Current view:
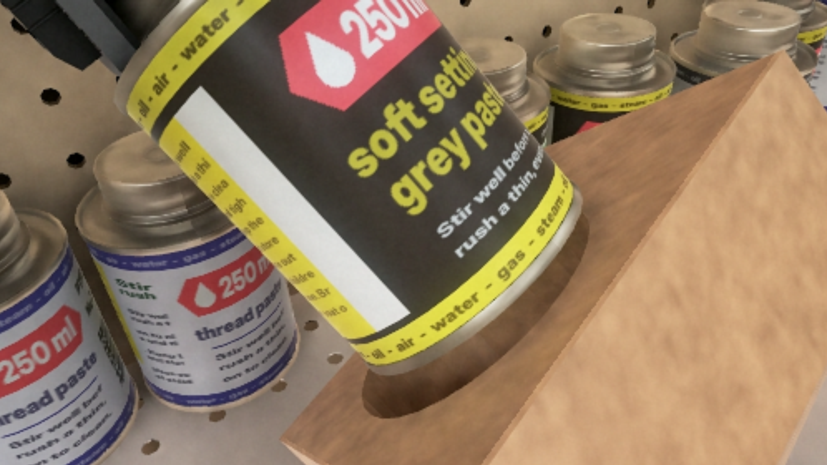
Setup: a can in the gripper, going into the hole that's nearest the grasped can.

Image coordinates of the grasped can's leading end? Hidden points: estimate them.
[469, 273]
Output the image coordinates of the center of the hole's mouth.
[468, 304]
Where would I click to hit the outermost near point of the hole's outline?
[508, 352]
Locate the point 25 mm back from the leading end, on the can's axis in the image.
[402, 197]
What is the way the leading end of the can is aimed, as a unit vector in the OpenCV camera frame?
[0.65, 0.73, 0.21]
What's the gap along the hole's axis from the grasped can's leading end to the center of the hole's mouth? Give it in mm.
5.3 mm
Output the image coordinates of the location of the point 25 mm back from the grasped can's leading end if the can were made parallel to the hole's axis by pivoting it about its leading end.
[401, 197]
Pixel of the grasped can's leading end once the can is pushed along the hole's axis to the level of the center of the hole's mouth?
[483, 289]
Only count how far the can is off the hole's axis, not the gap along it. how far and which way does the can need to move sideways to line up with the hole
5.1 mm left
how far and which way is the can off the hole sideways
5.1 mm right
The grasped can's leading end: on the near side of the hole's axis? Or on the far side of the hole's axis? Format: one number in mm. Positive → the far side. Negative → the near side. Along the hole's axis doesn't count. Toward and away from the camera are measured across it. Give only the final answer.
0.9
